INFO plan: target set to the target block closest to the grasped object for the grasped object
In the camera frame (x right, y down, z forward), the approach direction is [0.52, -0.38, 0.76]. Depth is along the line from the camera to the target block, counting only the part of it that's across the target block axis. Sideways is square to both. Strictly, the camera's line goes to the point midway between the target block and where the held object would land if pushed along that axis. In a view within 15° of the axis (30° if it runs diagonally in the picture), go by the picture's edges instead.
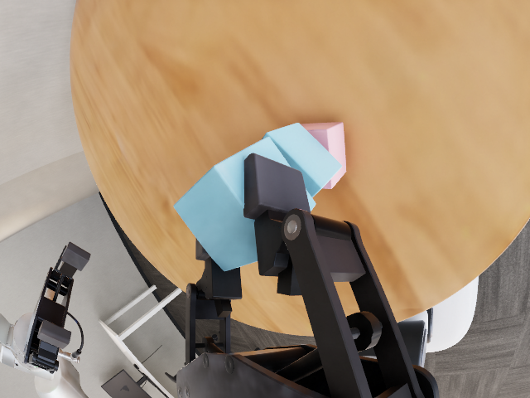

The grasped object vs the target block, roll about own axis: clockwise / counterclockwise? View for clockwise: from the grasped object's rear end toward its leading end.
clockwise
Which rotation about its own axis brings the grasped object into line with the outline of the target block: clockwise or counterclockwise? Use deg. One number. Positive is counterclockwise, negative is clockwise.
14
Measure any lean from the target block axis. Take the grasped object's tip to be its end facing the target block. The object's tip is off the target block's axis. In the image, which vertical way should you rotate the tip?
Down
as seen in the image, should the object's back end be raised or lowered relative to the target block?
it should be raised.
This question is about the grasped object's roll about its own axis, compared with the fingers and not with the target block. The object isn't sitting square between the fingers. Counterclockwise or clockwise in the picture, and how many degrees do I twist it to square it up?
Counterclockwise, 8°
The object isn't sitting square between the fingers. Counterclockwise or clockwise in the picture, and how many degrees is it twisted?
Clockwise, 8°
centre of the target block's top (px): (272, 183)
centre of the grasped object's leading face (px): (266, 187)
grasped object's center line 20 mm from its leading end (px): (236, 212)
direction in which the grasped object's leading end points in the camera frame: [0.50, -0.45, 0.74]
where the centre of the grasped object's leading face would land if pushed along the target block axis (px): (272, 183)
